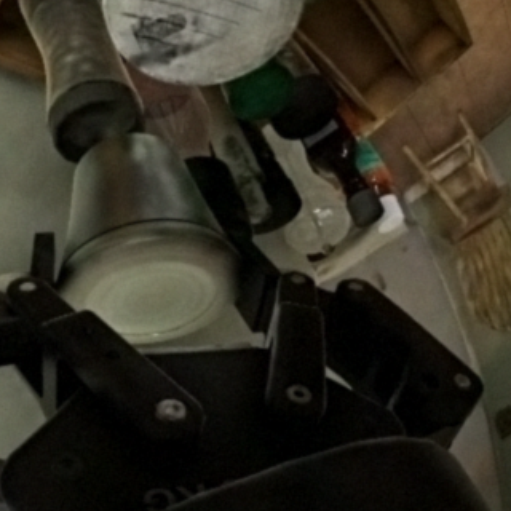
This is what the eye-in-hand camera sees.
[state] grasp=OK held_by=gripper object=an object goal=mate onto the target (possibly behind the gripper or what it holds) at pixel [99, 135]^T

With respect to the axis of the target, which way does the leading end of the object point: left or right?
right

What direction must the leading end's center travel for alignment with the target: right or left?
left

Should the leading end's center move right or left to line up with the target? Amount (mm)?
left, 8.8 mm

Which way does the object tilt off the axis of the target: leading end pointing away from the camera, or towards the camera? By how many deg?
away, 10°

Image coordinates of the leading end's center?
(130, 178)

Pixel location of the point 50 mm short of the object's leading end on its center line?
(147, 275)

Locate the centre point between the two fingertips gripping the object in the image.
(137, 249)

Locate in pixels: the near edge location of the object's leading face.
(121, 134)

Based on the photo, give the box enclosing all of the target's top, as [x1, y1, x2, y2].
[53, 99, 145, 166]

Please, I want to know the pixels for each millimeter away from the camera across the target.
1.5

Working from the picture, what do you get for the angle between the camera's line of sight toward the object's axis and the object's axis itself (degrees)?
43°

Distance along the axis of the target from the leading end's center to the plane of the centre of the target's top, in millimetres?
28.7 mm

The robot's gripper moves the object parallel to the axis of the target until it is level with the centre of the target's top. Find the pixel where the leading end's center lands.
(118, 131)
